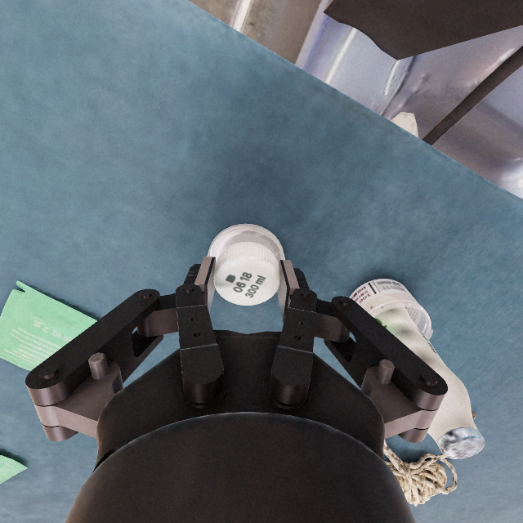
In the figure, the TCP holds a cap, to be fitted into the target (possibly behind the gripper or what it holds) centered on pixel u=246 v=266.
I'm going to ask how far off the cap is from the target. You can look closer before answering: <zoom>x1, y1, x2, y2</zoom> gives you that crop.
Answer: <zoom>140, 130, 340, 330</zoom>
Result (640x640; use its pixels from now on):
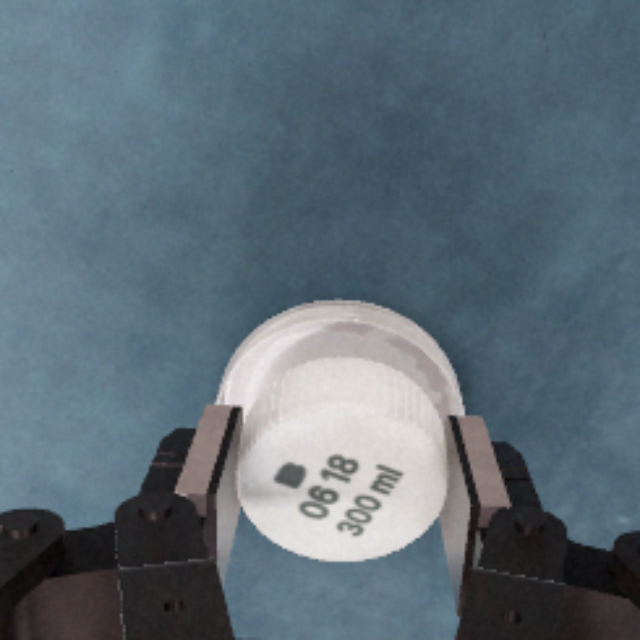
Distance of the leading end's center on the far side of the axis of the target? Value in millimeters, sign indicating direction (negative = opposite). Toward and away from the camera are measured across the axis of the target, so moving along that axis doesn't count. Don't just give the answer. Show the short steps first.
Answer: Leading end at (343,434), target at (339,434)
Gap along the axis ≈ 26.7 mm
Pushed straight in, it lands at (344,376)
Its miss has a component of 58.2 px towards the camera
Scale that way ≈ 3.78 px/mm
Offset = 58.2 / 3.78 = 15.4 mm
So: -15.4
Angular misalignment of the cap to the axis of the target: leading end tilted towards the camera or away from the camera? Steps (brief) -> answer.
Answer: Leading end at (343,434)
10 mm back along its center line: (342,466)
If it were straight, that would be at (343,460)
The difference has a component of 7.0 px away from the camera
At about 4.37 px/mm, that's 7.0 / 4.37 = 1.6 mm
Its tail end leans asin(1.6 / 10) = 9° that way, so its leading end points towards the camera
So: towards
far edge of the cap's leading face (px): (342,504)
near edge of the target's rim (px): (341,321)
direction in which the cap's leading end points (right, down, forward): [-0.02, -0.62, 0.79]
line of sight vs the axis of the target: 30°
